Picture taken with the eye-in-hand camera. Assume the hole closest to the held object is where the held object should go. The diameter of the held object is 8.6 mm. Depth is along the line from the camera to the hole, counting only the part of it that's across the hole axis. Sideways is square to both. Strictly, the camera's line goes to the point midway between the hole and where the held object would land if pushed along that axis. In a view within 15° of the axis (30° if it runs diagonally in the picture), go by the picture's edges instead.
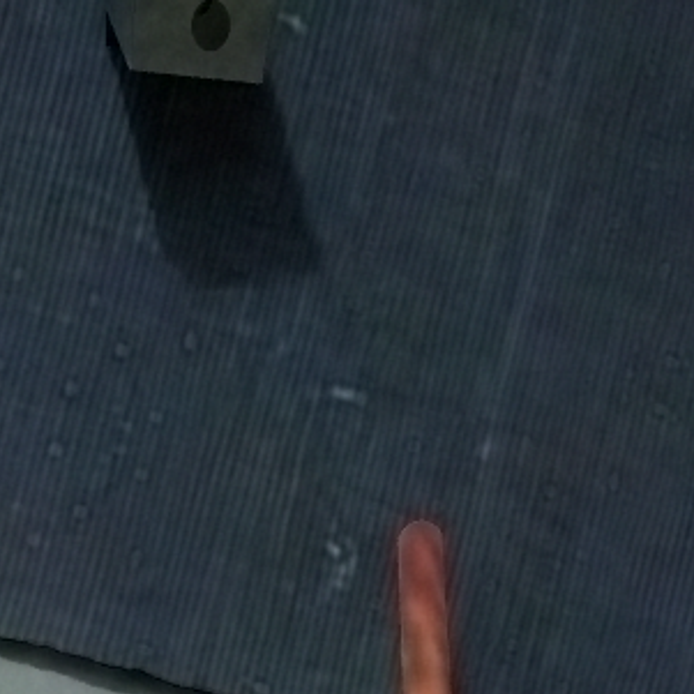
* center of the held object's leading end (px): (419, 539)
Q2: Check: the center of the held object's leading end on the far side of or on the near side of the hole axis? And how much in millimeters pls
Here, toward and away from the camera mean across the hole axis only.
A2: 4.7 mm to the near side
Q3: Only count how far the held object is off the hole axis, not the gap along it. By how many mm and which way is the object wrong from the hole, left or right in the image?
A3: 5.6 mm left
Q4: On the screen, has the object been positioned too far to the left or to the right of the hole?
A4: It has been positioned too far to the left.
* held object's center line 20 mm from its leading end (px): (423, 610)
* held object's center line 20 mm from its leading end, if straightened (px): (449, 606)
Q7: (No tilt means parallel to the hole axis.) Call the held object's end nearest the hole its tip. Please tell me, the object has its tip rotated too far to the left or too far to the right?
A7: Too far to the right.
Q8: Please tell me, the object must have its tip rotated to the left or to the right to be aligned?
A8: To the left.
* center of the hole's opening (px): (210, 25)
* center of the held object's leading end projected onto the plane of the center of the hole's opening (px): (185, 21)
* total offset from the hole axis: 7.3 mm
